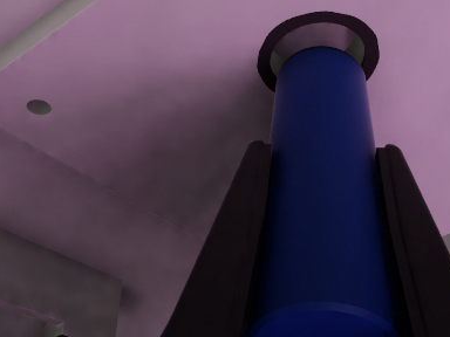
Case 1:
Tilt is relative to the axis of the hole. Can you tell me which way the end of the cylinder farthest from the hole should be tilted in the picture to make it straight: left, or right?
Right
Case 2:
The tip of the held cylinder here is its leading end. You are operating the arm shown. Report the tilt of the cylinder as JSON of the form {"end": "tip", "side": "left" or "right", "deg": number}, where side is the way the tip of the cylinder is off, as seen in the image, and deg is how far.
{"end": "tip", "side": "right", "deg": 5.8}
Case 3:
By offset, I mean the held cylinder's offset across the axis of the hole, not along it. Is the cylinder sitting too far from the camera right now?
Yes
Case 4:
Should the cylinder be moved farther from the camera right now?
No
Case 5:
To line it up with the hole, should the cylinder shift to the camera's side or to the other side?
the camera's side
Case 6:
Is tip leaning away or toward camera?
away
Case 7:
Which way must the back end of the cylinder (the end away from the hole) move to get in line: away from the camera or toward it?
Away from the camera
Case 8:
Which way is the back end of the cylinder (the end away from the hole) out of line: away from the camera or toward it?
Toward it
